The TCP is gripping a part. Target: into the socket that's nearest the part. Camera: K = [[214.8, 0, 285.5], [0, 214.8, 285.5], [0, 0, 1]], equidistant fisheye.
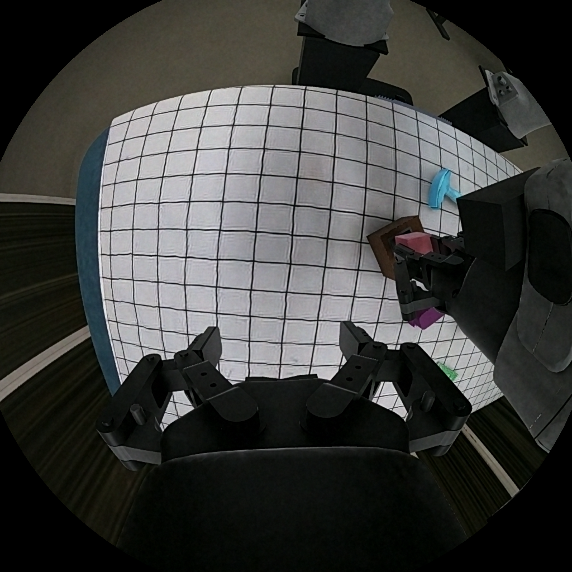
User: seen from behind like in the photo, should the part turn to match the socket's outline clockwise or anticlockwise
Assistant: anticlockwise
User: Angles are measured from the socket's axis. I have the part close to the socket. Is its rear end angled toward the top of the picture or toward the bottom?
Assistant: Bottom
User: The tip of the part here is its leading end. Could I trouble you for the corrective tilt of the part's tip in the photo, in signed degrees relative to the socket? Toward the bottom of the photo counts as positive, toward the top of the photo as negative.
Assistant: +5.4°
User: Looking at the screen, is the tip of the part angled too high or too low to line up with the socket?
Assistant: Too high
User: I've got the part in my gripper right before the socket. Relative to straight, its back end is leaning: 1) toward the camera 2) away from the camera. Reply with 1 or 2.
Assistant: 1
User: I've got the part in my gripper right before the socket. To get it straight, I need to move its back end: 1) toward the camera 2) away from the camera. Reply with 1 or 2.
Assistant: 2
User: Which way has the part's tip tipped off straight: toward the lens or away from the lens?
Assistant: Away from the lens, by 5.6°.
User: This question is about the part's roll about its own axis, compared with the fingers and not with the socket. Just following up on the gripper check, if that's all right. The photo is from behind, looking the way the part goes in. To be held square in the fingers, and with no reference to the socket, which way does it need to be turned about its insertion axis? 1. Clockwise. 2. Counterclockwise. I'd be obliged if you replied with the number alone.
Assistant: 2
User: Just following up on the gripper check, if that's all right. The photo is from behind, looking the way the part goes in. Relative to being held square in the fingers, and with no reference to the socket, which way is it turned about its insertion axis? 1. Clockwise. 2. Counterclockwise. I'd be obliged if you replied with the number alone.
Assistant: 1
